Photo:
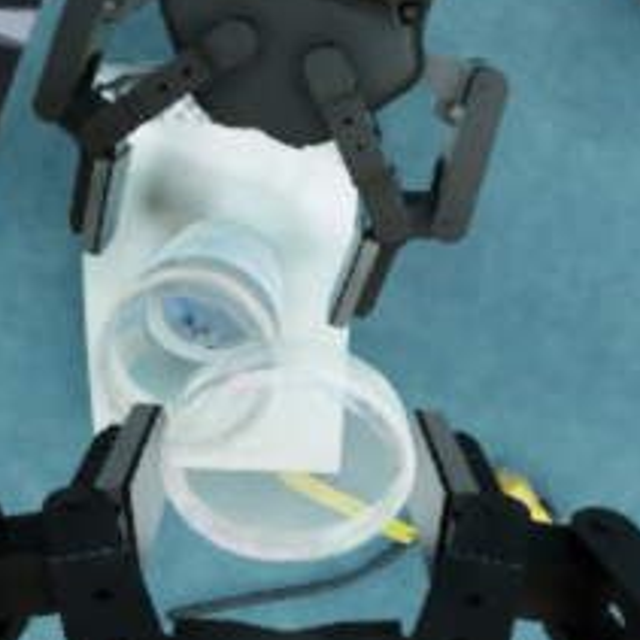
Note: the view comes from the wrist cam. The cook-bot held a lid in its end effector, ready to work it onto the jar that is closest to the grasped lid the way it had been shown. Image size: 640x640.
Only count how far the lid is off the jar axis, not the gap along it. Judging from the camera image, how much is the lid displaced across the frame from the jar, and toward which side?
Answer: 30 mm toward the right
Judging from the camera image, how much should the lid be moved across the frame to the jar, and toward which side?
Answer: 30 mm toward the left
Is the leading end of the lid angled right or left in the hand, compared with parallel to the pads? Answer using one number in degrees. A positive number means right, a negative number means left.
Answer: 0
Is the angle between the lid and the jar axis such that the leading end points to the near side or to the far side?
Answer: near side
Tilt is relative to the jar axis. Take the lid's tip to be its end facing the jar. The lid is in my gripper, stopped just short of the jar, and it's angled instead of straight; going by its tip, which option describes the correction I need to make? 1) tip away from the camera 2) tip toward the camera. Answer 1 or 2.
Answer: 1
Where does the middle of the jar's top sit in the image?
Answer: [181, 378]
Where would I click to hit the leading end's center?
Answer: [287, 446]
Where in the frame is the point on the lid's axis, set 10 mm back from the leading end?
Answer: [286, 474]
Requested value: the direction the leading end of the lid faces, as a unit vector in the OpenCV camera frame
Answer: [-0.07, -0.49, 0.87]
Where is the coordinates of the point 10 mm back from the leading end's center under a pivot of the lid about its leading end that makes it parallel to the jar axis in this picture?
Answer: [287, 467]
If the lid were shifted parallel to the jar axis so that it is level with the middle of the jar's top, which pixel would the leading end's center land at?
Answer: [288, 383]
